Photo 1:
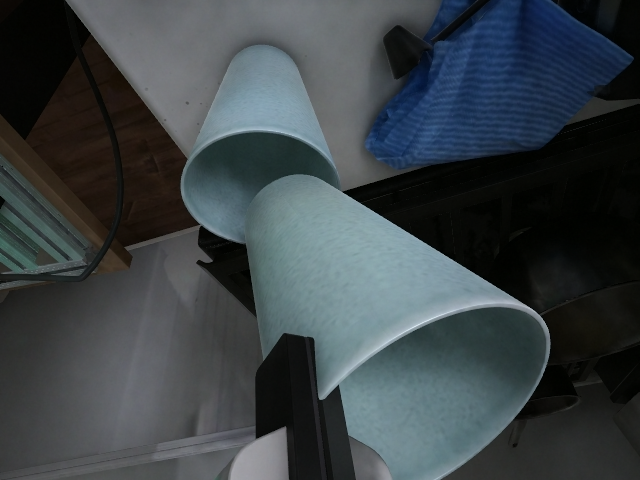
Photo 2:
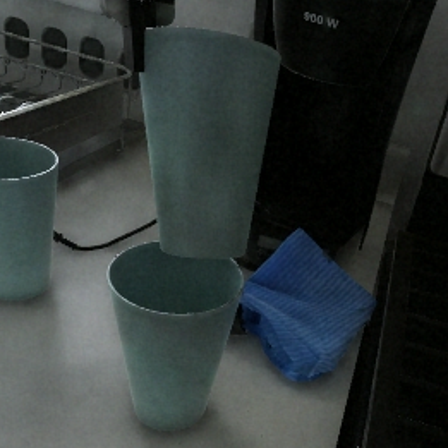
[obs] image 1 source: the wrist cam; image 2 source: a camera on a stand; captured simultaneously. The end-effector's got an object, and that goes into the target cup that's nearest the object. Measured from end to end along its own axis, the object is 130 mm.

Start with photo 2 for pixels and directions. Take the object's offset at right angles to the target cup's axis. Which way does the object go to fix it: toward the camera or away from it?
Toward the camera, 8.2 mm.
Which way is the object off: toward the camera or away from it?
Away from the camera, 8.2 mm.
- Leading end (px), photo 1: [293, 220]
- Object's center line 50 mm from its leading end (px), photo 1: [326, 270]
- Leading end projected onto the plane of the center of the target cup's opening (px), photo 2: [202, 269]
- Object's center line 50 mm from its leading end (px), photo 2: [206, 178]
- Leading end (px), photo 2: [203, 252]
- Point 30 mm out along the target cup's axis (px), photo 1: [262, 237]
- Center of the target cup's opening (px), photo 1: [263, 196]
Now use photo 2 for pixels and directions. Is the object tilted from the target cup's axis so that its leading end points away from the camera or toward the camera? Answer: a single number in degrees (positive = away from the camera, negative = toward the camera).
-23.9
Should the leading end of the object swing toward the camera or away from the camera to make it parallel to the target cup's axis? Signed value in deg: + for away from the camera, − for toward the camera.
23.9
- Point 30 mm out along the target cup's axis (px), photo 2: [180, 235]
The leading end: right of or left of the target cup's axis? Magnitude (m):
Right, 0.0153 m
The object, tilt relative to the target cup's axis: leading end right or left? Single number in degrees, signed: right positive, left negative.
2.5
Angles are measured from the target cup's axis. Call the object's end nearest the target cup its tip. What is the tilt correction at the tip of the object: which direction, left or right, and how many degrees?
Left, 2.5°
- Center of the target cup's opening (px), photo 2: [178, 274]
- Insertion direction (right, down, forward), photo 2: [-0.22, 0.80, 0.55]
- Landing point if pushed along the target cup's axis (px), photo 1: [292, 203]
